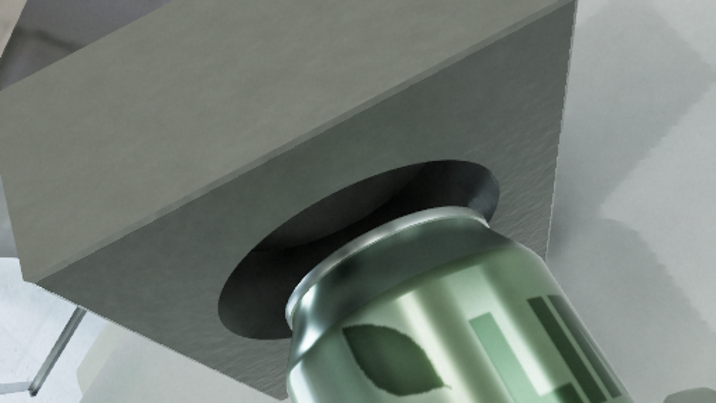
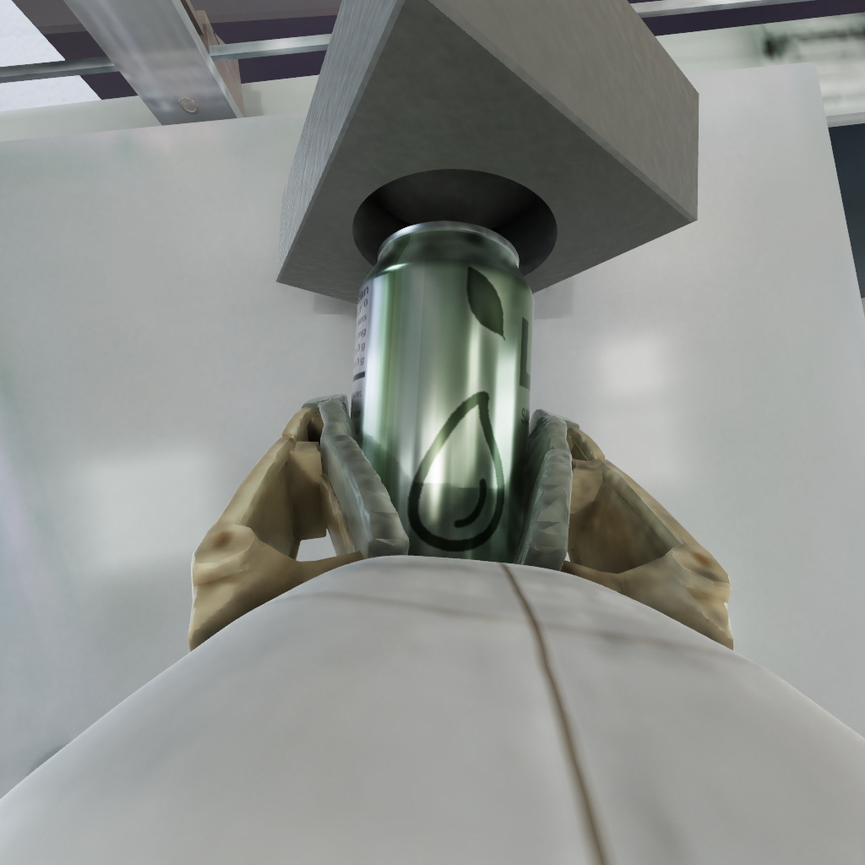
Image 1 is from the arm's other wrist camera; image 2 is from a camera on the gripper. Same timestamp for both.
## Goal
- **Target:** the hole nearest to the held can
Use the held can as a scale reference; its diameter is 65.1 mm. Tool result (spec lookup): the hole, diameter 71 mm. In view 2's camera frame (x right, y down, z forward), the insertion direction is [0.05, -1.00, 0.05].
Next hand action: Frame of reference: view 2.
Shift the held can 8.2 mm closer to the camera. Then slide it straight in.
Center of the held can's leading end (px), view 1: [387, 272]
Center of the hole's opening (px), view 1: [365, 260]
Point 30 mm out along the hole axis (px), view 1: [424, 376]
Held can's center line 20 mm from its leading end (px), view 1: [425, 345]
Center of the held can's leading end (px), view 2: [447, 264]
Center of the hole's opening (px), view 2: [453, 247]
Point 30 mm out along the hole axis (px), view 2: [449, 328]
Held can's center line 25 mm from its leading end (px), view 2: [444, 328]
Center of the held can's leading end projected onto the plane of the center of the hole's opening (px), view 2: [448, 259]
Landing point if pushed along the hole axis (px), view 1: [383, 265]

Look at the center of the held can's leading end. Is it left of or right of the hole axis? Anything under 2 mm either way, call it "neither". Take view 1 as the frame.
Right

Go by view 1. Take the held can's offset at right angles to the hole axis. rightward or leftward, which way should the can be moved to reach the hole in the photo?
leftward
